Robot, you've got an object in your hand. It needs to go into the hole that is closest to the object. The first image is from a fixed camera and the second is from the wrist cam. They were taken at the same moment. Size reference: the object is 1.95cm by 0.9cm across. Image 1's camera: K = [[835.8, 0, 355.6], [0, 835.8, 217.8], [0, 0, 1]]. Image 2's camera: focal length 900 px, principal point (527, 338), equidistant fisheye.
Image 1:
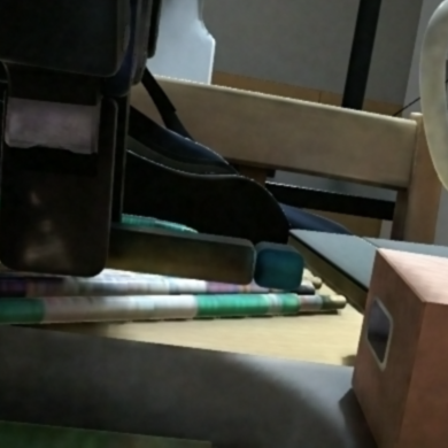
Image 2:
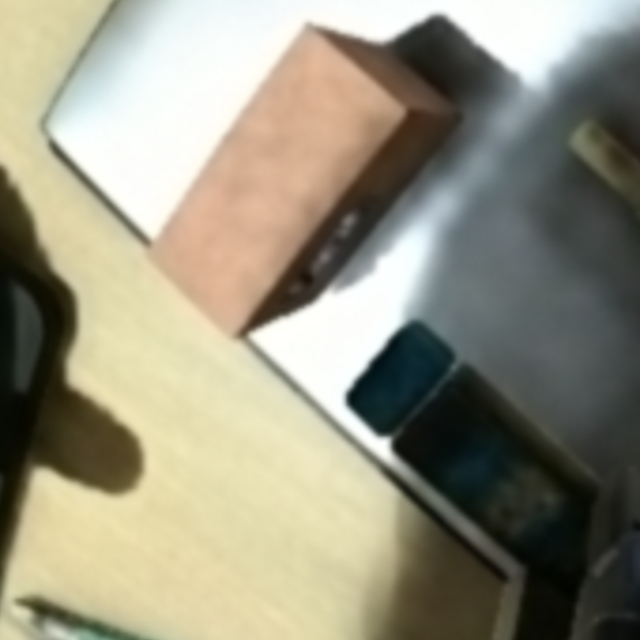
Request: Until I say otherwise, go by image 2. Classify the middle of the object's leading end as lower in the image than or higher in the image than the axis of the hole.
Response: Lower
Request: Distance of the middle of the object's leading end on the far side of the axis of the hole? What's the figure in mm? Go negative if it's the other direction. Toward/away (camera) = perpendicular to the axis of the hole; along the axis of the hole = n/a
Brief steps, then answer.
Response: Image 2: leading end at (375, 357), hole at (328, 250)
Image 1: leading end at (299, 268), hole at (378, 330)
Let g be the gap along the axis, d the offset away from image 2's camera, and s the offset downward in image 2
s ≈ 8.3 mm
In image 2 it looks 18.0 mm out along the axis: 0.98 g + 0.21 d - 0.01 s = 18.0
In image 1 it looks -12.0 mm across the axis (down is positive): 0.79 d - 0.62 s = -12.0
Solving: g = 20.3 mm, d = -8.7 mm
Final answer: -8.7
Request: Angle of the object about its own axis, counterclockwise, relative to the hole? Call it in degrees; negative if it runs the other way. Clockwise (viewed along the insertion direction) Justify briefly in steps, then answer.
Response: Across its leading end, its midline runs from (344, 394) to (407, 318)
Matched to the hole, that would run from (342, 396) to (409, 317)
So it's rolled about 6° counterclockwise
Final answer: 6
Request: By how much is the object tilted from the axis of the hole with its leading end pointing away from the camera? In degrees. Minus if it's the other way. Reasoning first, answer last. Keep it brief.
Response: If it were straight, the object would be seen about 84° from end-on
It's seen about 85° from end-on
Its rear end leans 85 - 84 = 1° farther from the camera, so its leading end points closer to the camera
Final answer: -1
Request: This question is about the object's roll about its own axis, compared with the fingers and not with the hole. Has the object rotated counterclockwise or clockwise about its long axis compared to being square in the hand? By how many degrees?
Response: Counterclockwise, 10°
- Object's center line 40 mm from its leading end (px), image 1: (125, 246)
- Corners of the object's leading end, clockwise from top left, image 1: (298, 246), (307, 255), (301, 292), (293, 280)
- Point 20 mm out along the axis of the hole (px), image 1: (295, 319)
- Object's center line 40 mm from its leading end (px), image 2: (550, 514)
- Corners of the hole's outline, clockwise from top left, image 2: (352, 209), (372, 204), (307, 287), (284, 297)
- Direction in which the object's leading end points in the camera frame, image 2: [-0.74, -0.67, -0.03]
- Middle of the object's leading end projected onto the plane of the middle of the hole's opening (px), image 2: (288, 277)
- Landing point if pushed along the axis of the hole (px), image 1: (383, 280)
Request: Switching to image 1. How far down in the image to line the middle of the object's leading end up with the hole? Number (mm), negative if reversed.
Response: 11.9
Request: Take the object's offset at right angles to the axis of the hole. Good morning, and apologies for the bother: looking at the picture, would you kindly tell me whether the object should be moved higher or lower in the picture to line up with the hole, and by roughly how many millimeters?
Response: Lower, by 11.9 mm
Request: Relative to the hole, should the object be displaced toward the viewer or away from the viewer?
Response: Toward the viewer
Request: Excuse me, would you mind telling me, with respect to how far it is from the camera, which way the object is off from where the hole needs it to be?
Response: Too far from the camera
